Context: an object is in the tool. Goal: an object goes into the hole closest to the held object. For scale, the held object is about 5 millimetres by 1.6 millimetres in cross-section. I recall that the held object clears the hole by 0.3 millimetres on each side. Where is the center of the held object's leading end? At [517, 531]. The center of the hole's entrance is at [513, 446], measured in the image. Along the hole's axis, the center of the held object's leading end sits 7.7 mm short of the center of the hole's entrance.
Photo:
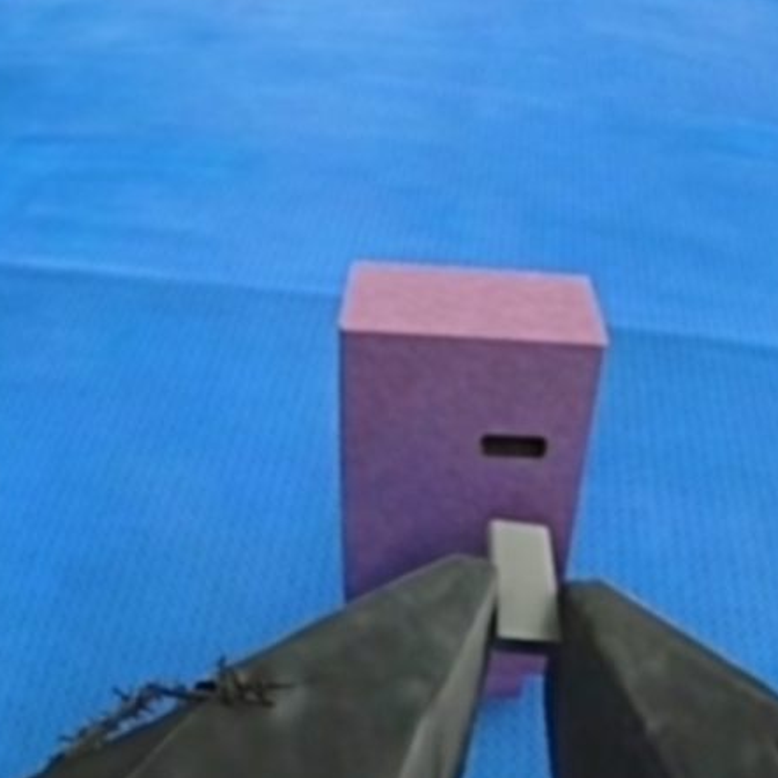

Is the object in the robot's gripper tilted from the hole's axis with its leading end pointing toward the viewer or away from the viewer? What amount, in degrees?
away, 1°

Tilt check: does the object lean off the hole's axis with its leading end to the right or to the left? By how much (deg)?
right, 1°

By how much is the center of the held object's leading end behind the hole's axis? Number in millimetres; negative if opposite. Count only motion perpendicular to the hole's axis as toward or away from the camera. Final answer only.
3.0

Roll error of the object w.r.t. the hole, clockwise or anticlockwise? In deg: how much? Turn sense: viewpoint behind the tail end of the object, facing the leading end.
clockwise, 6°

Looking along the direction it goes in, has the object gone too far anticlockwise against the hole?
No

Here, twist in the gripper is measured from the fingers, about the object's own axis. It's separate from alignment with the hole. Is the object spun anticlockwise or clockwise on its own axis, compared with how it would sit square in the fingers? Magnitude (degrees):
clockwise, 6°

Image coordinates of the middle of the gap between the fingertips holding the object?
[523, 629]

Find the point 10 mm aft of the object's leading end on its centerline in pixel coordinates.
[524, 616]

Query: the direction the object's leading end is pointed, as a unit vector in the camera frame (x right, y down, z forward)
[-0.13, -0.52, 0.85]

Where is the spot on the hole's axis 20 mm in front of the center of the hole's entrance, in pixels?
[533, 611]

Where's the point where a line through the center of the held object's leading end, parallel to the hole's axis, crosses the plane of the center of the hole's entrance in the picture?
[510, 474]

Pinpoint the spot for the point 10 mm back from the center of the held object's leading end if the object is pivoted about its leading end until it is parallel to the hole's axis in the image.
[526, 618]
